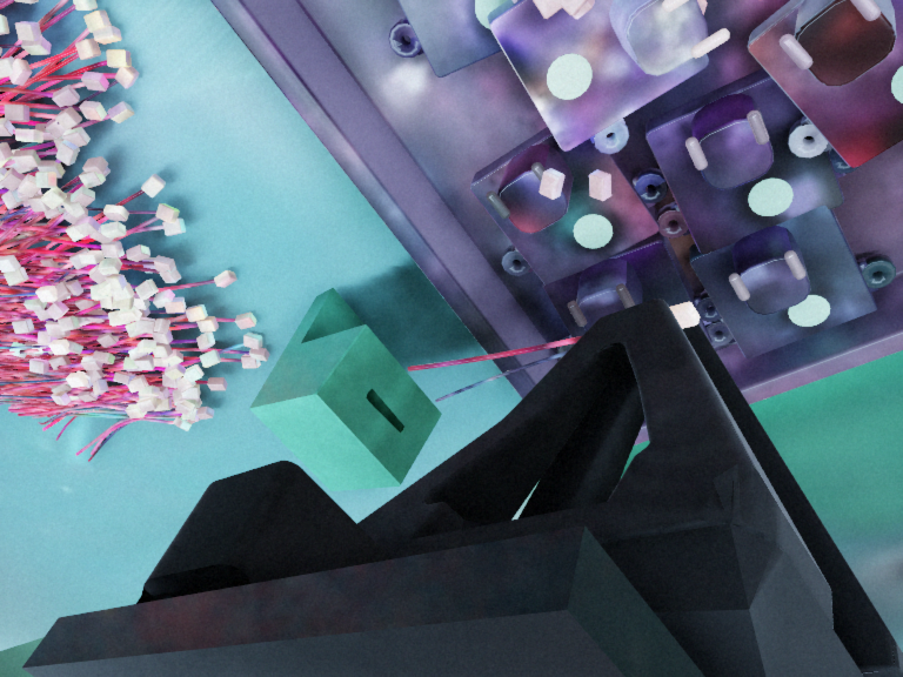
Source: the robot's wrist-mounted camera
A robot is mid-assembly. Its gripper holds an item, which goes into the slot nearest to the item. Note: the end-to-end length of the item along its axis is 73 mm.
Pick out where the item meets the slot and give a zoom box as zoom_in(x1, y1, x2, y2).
zoom_in(290, 210, 580, 500)
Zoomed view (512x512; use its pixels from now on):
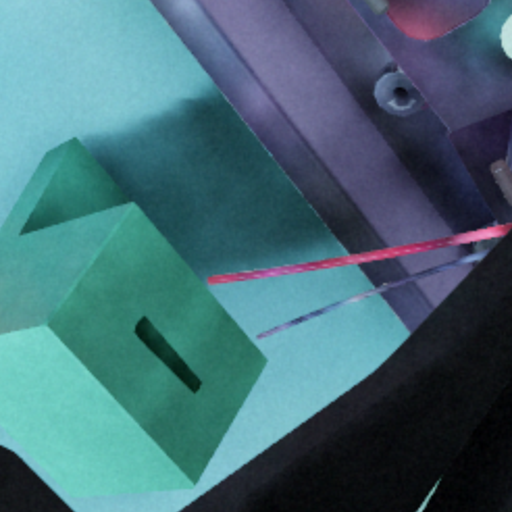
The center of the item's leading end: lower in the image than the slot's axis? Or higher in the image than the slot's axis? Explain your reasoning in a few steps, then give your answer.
Leading end at (233, 308), slot at (168, 356)
Gap along the axis ≈ 15.7 mm
Pushed straight in, it lands at (161, 323)
Its miss has a component of 33.9 px up in the image
Scale that way ≈ 6.78 px/mm
Offset = 33.9 / 6.78 = 5.0 mm
Answer: Higher
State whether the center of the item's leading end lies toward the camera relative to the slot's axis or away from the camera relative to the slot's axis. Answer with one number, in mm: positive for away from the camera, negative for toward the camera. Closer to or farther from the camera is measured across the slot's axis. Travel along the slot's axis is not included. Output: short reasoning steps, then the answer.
Leading end at (233, 308), slot at (168, 356)
Gap along the axis ≈ 15.7 mm
Pushed straight in, it lands at (161, 323)
Its miss has a component of 1.0 px toward the camera
Scale that way ≈ 5.14 px/mm
Offset = 1.0 / 5.14 = 0.2 mm
Answer: -0.2
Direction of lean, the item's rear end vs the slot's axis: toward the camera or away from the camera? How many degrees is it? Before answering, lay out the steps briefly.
If it were straight, the item would be seen about 44° from end-on
It's seen about 47° from end-on
Its rear end leans 47 - 44 = 3° away from the camera, so its leading end points toward the camera
Answer: 3 degrees away
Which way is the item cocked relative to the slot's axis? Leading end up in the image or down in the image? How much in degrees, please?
2 degrees down
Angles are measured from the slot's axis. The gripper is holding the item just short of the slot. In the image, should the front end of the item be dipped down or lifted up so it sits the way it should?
up
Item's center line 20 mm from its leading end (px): (341, 281)
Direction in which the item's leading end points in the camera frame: [-0.73, 0.22, 0.65]
